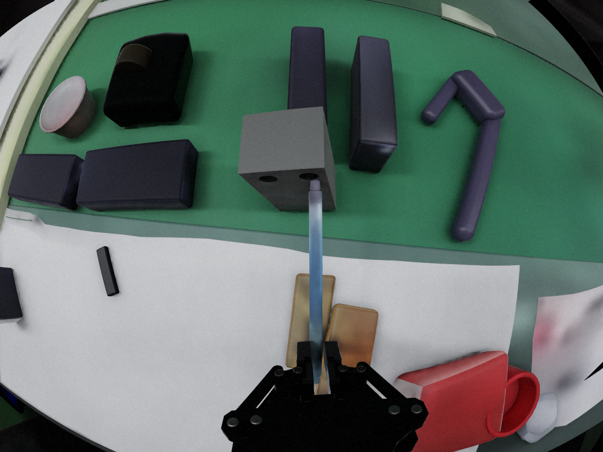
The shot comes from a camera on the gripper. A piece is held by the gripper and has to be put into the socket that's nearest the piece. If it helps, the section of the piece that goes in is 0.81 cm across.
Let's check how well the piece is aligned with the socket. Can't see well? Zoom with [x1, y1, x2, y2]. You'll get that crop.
[280, 150, 380, 250]
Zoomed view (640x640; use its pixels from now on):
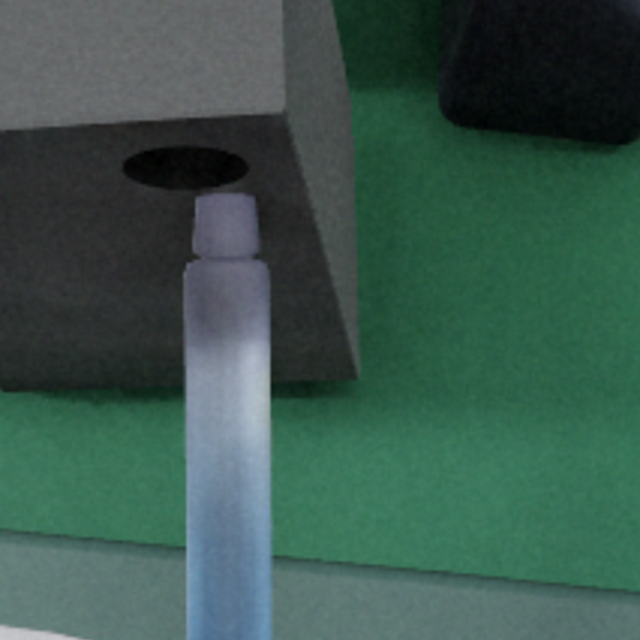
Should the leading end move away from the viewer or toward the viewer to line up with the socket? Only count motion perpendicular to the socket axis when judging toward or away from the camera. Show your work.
Leading end at [225, 198], socket at [185, 168]
Gap along the axis ≈ 4.3 mm
Pushed straight in, it lands at [225, 155]
Its miss has a component of 12.7 px toward the viewer
Scale that way ≈ 3.6 px/mm
Offset = 12.7 / 3.6 = 3.5 mm
Answer: Away
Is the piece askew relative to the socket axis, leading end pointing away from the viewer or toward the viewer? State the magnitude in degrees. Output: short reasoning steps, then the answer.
If it were straight, the piece would be seen about 71° from end-on
It's seen about 81° from end-on
Its rear end leans 81 - 71 = 10° away from the viewer, so its leading end points toward the viewer
Answer: 10° toward
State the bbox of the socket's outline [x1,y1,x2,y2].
[122, 146, 248, 189]
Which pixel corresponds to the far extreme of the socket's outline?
[186, 190]
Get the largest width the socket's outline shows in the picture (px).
126
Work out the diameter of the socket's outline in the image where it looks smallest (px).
44
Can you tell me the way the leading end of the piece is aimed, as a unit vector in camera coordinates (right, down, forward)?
[-0.01, -1.00, 0.00]
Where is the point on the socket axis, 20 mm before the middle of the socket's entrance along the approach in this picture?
[185, 367]
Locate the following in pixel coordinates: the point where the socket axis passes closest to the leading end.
[185, 210]
